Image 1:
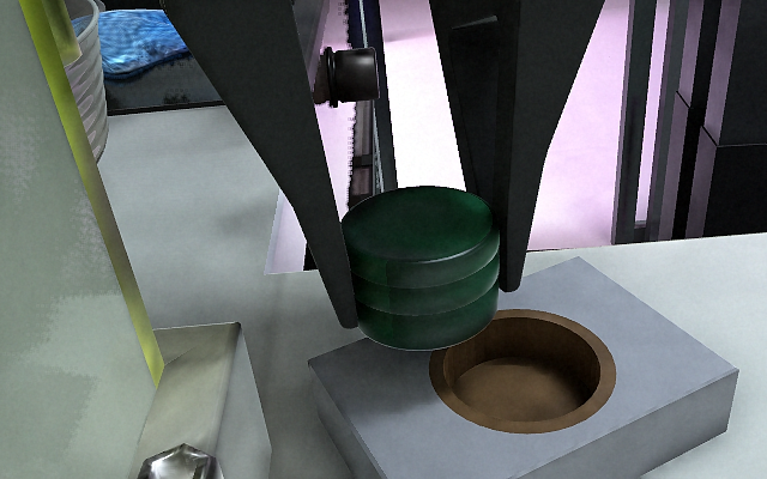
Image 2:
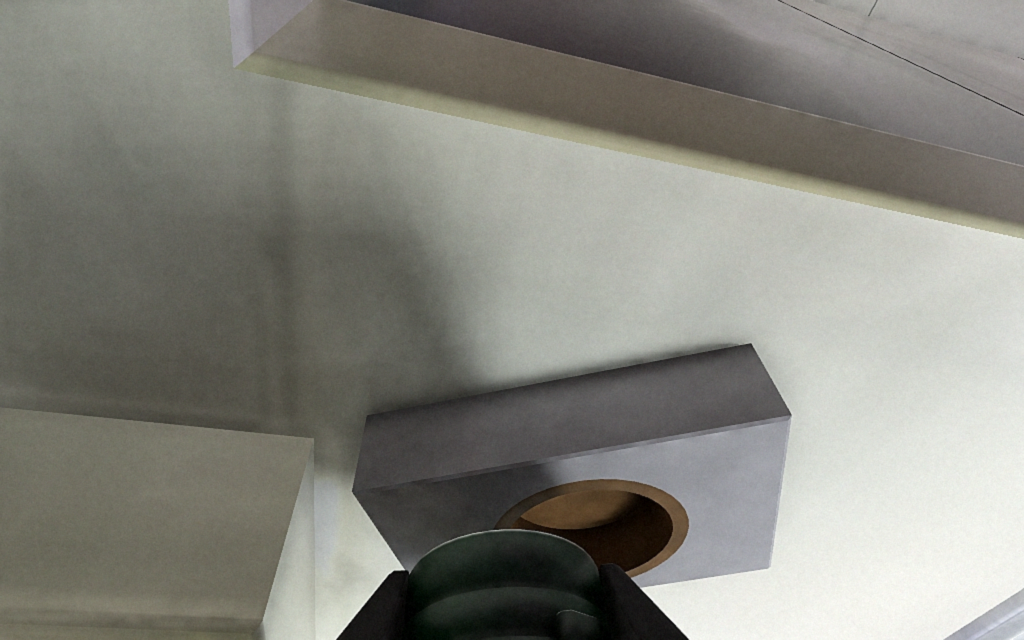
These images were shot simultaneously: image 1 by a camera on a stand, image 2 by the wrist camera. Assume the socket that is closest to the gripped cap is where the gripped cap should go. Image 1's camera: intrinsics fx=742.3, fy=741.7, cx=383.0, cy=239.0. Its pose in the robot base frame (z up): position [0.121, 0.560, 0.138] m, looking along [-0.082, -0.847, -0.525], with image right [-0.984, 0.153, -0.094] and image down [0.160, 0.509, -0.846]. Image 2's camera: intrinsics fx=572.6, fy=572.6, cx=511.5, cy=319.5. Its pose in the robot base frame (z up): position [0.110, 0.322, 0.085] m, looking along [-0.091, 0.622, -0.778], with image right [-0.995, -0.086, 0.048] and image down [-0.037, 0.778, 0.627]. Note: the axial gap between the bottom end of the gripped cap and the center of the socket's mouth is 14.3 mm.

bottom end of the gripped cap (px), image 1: (423, 303)
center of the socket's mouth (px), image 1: (520, 365)
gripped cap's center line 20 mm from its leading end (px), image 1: (417, 229)
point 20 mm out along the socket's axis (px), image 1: (520, 295)
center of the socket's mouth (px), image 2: (589, 538)
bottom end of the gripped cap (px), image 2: (503, 580)
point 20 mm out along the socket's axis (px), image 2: (605, 637)
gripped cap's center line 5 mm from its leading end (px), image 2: (504, 608)
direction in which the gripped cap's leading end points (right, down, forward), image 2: [-0.05, -0.62, 0.78]
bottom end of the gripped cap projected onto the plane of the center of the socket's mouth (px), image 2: (500, 510)
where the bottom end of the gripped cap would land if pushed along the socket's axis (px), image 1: (427, 351)
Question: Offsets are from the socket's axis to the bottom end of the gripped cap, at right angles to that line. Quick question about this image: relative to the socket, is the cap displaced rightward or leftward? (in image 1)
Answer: It's displaced leftward.
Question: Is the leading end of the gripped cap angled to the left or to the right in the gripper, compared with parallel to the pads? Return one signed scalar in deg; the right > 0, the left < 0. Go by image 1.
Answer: -0.9
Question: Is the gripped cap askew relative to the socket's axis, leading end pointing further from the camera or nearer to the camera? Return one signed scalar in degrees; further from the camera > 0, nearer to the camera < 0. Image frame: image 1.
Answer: -0.5
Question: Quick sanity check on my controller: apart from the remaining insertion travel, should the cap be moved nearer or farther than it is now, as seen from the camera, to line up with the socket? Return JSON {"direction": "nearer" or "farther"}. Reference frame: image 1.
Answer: {"direction": "nearer"}
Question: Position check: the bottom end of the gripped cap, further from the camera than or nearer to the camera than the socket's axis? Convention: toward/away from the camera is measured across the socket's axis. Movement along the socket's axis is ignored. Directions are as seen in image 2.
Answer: nearer
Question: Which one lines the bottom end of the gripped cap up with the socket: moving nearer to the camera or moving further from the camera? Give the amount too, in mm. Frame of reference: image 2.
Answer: further, 13.8 mm
